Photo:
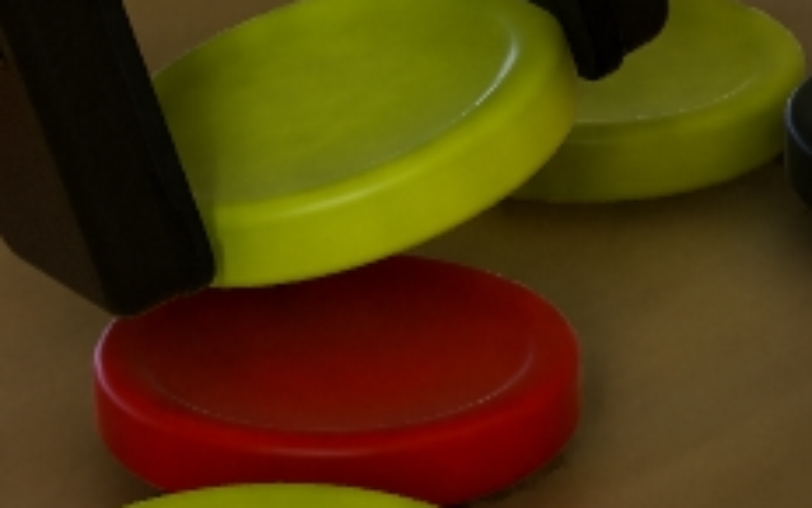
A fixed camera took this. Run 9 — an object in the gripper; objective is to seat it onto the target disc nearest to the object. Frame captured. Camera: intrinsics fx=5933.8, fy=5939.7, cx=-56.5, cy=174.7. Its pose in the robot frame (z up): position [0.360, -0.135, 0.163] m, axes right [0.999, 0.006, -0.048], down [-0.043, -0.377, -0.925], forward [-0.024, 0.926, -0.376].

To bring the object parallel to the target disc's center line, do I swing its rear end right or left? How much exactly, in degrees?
right, 15.9°
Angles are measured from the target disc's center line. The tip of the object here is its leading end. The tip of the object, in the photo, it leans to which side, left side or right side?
right
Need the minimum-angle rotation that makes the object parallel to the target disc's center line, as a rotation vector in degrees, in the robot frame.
[-2, 16, 0]
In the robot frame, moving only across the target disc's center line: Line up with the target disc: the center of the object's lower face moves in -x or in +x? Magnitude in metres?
-x, 0.001 m
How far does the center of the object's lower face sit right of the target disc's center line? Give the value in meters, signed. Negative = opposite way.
+0.001
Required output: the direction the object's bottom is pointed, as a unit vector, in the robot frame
[0.28, 0.04, -0.96]
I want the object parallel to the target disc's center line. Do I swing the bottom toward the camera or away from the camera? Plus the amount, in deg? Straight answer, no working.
toward, 3.3°
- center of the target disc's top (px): (336, 341)
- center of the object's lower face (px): (346, 165)
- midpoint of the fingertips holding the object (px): (343, 150)
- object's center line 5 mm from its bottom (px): (323, 98)
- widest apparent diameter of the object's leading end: 493 px
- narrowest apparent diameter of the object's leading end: 203 px
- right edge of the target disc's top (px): (582, 335)
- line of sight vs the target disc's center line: 66.2°
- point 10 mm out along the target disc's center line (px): (332, 199)
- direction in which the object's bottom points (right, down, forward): [0.32, 0.86, 0.39]
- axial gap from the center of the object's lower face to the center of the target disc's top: 0.012 m
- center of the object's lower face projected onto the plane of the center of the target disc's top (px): (350, 339)
